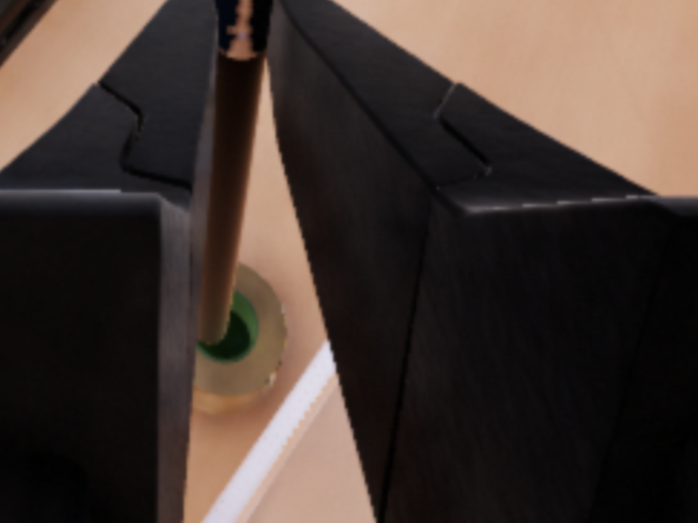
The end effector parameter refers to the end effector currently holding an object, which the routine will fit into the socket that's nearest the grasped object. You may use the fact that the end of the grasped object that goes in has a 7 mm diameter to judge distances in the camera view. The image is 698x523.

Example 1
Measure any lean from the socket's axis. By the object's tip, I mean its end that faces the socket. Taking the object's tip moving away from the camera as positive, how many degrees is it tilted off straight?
-8°
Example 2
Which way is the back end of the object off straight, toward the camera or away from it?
Away from the camera, by 8°.
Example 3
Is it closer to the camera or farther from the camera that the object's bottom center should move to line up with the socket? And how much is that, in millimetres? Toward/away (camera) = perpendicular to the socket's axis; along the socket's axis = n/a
Farther, 2.0 mm
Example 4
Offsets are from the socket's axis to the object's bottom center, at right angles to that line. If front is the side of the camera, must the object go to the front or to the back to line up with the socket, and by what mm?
To the back, 2.0 mm.
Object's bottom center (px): (209, 329)
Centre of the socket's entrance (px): (223, 324)
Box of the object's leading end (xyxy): [192, 311, 226, 347]
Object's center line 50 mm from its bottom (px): (224, 183)
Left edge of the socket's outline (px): (192, 316)
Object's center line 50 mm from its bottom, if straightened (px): (223, 229)
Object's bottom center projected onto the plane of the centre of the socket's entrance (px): (208, 332)
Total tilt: 8°
